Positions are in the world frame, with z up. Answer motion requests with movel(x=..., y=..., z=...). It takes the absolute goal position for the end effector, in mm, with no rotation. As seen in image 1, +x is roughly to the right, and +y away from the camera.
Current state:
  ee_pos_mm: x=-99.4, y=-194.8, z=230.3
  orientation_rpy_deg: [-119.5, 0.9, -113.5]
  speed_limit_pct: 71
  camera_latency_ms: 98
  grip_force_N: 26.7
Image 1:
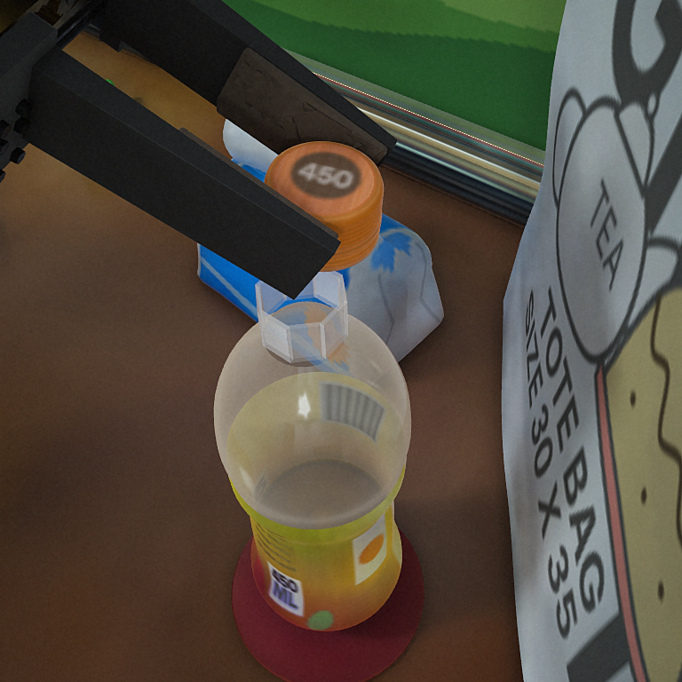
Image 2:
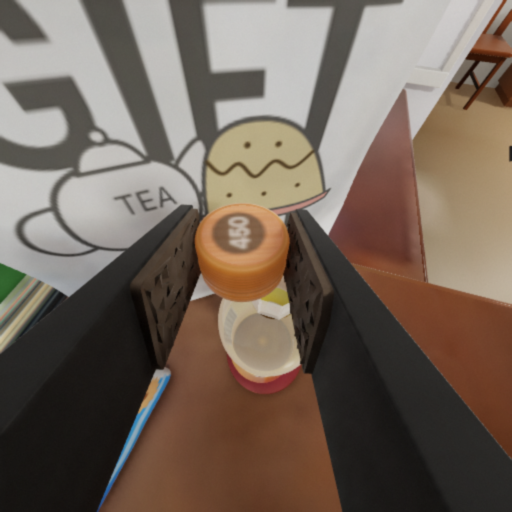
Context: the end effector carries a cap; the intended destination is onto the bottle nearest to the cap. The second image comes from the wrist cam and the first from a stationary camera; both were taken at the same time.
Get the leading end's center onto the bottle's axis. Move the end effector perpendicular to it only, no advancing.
movel(x=-105.9, y=-208.2, z=230.3)
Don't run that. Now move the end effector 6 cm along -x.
movel(x=-159.4, y=-194.8, z=230.3)
